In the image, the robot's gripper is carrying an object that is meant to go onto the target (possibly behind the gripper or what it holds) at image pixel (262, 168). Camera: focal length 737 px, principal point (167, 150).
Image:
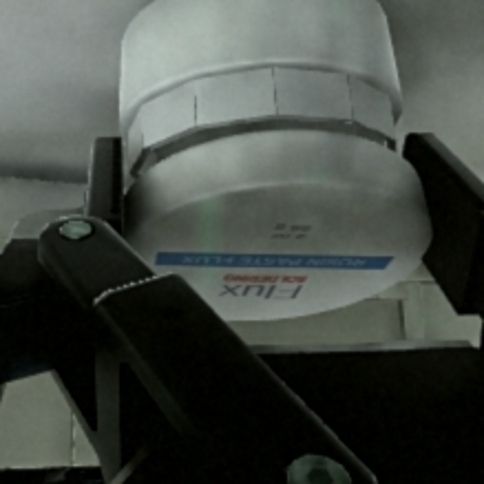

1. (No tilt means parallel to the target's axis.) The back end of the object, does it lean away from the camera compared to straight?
No

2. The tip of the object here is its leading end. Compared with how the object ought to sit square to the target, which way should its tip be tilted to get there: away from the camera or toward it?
Toward it

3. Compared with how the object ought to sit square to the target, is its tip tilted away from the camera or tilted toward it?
Away from the camera

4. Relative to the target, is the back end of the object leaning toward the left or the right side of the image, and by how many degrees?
Toward the right side, 2 degrees

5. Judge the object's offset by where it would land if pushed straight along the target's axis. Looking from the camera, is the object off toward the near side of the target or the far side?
Far side

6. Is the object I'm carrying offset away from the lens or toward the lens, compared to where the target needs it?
It's offset away from the lens.

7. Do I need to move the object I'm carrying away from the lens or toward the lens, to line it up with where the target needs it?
I need to move it toward the lens.
